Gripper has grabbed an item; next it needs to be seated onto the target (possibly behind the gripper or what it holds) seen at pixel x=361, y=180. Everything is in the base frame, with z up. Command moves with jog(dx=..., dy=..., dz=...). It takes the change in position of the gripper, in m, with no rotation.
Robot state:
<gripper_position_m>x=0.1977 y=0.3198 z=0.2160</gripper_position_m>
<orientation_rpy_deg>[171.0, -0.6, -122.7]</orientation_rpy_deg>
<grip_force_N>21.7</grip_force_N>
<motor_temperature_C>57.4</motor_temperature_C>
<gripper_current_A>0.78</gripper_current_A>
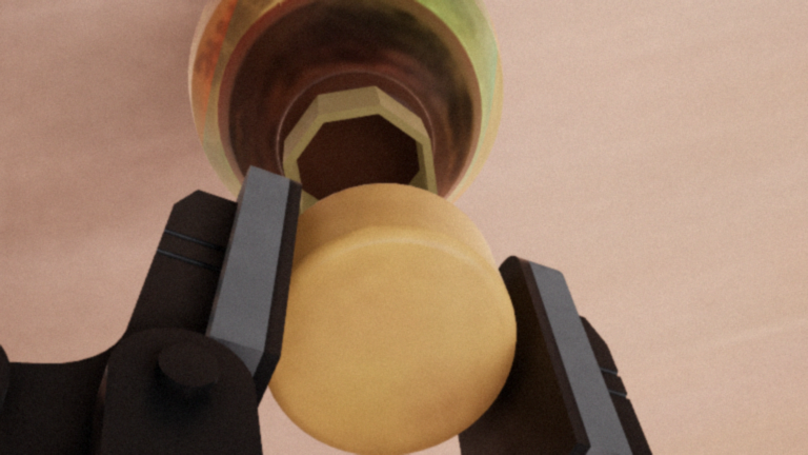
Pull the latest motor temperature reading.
57.4 C
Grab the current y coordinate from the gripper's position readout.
0.3198
